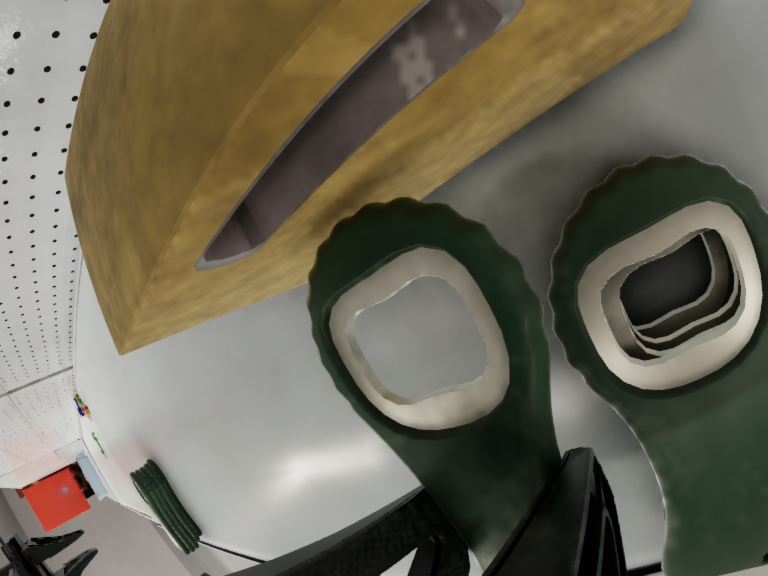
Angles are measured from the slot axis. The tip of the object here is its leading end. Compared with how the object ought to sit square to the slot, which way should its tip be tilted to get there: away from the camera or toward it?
Toward it
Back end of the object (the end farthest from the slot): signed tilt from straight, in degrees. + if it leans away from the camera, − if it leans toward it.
-2°
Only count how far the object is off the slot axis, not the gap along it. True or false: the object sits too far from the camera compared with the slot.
True
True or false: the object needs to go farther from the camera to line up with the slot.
False
